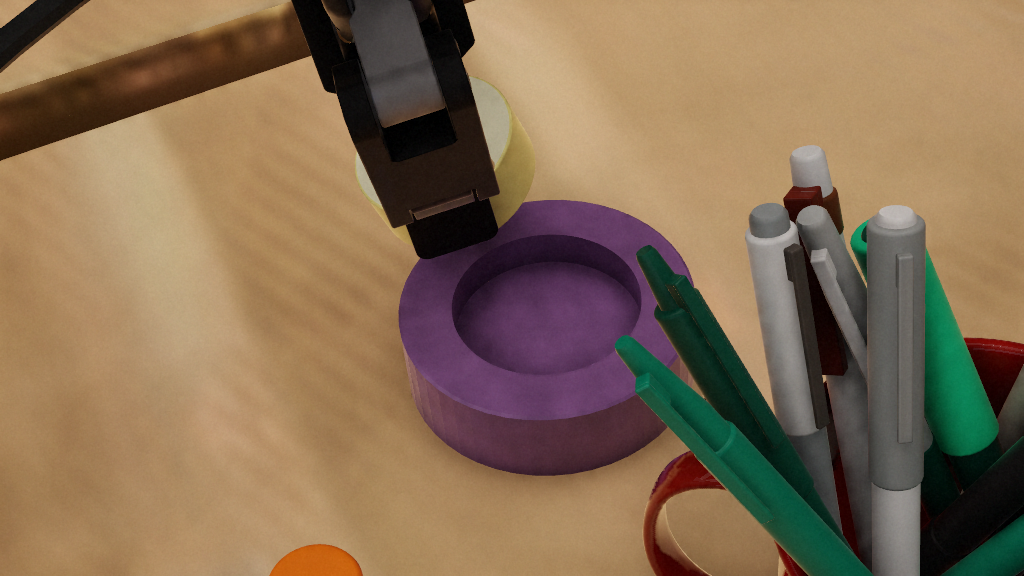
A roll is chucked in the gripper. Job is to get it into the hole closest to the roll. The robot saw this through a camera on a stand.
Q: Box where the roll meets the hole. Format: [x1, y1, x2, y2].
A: [160, 20, 710, 570]
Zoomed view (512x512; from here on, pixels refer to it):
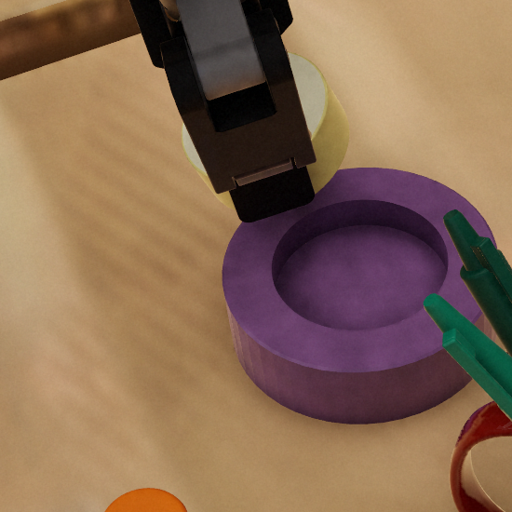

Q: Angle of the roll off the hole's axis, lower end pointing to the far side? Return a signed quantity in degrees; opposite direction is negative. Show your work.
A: Lower end at (277,149)
10 mm back along its center line: (264,130)
If it were straight, that would be at (274,124)
The difference has a component of 3.2 px to the near side
At about 2.36 px/mm, that's 3.2 / 2.36 = 1.4 mm
Its top leans asin(1.4 / 10) = 8° that way, so its lower end points to the far side
Answer: 8

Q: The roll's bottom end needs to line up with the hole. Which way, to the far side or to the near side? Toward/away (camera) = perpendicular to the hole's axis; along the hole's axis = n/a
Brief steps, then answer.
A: Lower end at (277,149), hole at (359,262)
Gap along the axis ≈ 20.9 mm
Pushed straight in, it lands at (284,200)
Its miss has a component of 70.4 px to the far side
Scale that way ≈ 2.45 px/mm
Offset = 70.4 / 2.45 = 28.7 mm
Answer: near side

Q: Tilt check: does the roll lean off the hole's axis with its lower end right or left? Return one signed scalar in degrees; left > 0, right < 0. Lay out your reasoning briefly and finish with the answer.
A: Lower end at (277,149)
10 mm back along its center line: (264,130)
If it were straight, that would be at (274,124)
The difference has a component of 10.4 px left
At about 3.5 px/mm, that's 10.4 / 3.5 = 3.0 mm
Its top leans asin(3.0 / 10) = 17° that way, so its lower end points right
Answer: -17

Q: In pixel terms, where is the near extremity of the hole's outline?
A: (368,329)

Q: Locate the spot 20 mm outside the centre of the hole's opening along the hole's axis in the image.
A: (355,214)

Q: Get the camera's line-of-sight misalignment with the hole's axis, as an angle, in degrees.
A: 43

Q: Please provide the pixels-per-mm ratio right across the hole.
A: 3.5

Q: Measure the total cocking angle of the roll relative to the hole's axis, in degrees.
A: 19

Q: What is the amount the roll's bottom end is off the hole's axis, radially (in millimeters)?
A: 34.8
